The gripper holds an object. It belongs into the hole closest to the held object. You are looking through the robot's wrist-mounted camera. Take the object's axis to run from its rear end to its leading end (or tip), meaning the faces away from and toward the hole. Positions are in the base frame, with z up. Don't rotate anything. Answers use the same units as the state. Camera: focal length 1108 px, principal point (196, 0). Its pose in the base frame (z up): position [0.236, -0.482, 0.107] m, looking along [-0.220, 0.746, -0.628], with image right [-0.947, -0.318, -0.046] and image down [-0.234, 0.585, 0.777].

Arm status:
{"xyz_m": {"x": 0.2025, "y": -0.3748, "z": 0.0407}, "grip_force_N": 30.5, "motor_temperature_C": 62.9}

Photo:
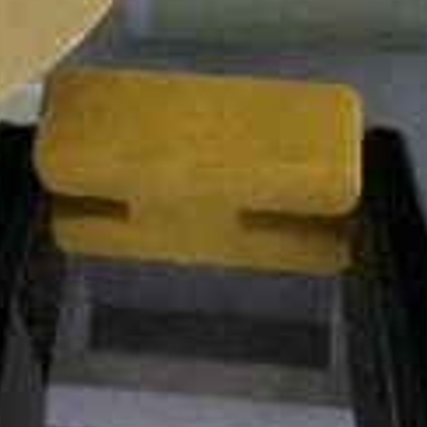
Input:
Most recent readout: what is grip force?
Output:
30.5 N
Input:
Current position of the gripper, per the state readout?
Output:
{"x": 0.2025, "y": -0.3748, "z": 0.0407}
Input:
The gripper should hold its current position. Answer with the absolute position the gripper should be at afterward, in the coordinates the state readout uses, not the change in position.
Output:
{"x": 0.2025, "y": -0.3748, "z": 0.0407}
